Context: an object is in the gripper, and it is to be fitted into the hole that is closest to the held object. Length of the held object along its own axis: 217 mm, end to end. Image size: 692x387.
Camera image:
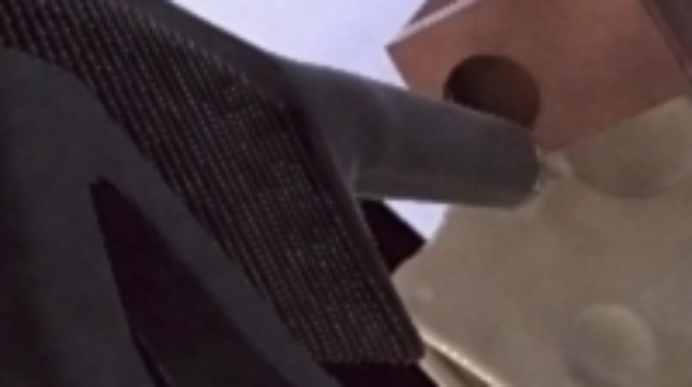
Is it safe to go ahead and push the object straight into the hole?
Not yet. Tilt the object's back end 17 degrees to the right and 12 degrees further from the camera, pivoting on its leading end. Move the object 7.5 mm to the left and 8.7 mm nearer to the camera. Then slide it straight in.
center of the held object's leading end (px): [505, 165]
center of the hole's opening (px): [491, 99]
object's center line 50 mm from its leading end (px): [419, 151]

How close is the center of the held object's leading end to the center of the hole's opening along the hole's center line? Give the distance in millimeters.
Can't tell exactly when looking along the axis: probably 0 to 17 mm. A look from the side would help.
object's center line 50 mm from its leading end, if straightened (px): [479, 245]
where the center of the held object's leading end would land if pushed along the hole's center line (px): [510, 149]
